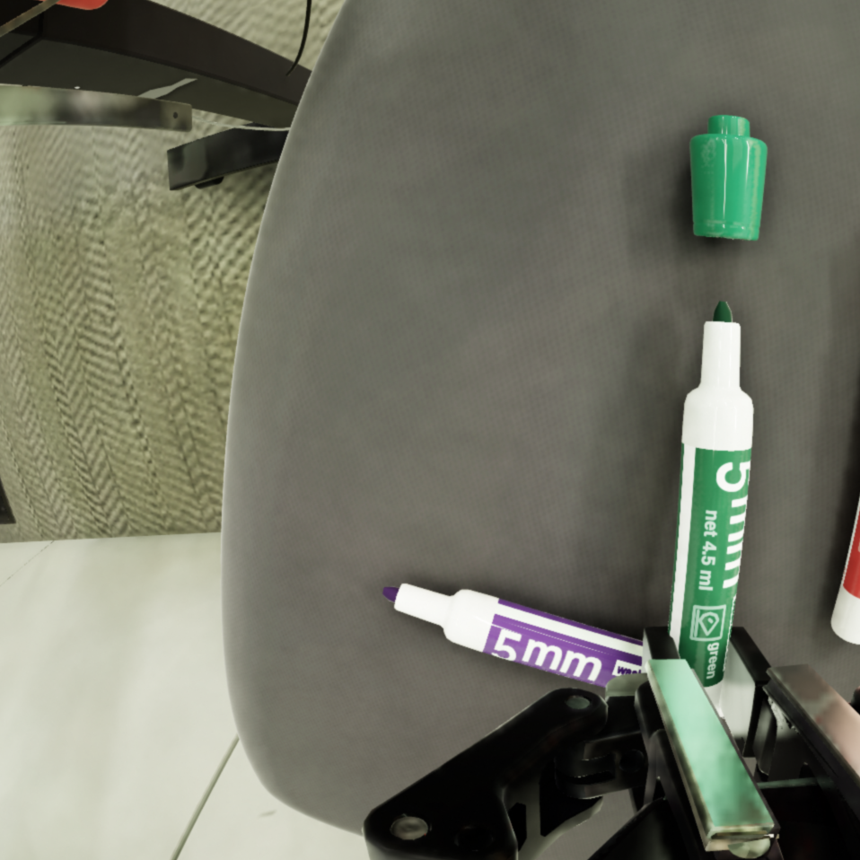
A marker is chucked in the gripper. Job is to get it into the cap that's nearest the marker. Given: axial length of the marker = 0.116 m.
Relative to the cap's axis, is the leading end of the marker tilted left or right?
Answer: Left
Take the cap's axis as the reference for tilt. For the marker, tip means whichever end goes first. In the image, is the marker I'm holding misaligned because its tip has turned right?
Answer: No
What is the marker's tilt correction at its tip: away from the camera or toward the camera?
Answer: The tip needs 8.8° toward the camera.
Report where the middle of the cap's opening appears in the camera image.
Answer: (725, 237)
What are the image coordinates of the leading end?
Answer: (722, 301)
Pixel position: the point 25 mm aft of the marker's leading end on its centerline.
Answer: (719, 403)
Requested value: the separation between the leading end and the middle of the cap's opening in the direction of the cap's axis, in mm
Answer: 15.6 mm
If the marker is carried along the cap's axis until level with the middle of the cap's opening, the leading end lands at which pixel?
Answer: (726, 237)
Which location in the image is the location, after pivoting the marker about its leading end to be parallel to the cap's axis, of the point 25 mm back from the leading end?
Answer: (715, 400)
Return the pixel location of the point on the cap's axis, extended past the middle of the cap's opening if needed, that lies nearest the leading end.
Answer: (722, 300)
